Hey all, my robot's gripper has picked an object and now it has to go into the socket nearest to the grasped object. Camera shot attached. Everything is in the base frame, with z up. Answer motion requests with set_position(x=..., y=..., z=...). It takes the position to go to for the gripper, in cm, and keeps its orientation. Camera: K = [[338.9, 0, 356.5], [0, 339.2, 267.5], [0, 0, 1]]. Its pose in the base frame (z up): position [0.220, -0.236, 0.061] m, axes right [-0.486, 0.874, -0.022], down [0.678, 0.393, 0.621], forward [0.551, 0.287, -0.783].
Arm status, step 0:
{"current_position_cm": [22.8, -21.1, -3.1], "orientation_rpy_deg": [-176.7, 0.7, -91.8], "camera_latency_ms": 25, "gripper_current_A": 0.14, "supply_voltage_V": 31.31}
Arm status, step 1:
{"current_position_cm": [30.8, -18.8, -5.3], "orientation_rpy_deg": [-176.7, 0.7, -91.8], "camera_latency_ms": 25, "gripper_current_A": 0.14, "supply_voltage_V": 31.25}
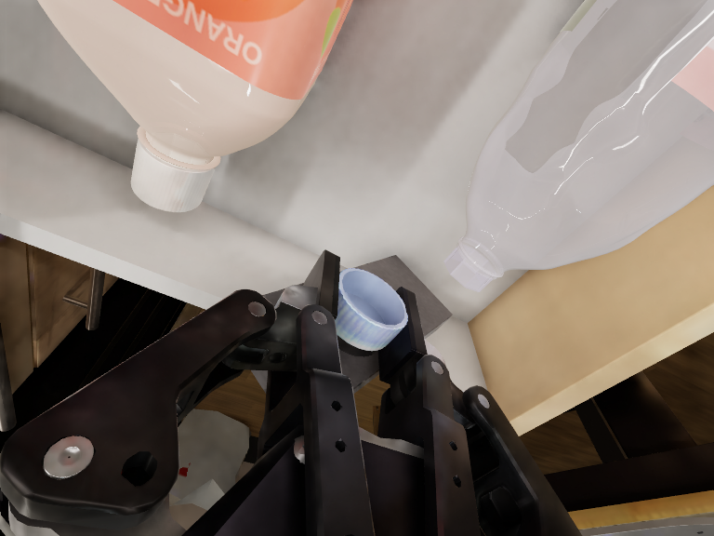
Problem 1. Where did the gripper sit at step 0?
[22.8, -21.1, -3.1]
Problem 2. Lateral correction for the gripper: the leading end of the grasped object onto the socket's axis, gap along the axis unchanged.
set_position(x=30.8, y=-18.2, z=-6.5)
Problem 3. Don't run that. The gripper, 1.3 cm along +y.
set_position(x=30.8, y=-17.5, z=-5.3)
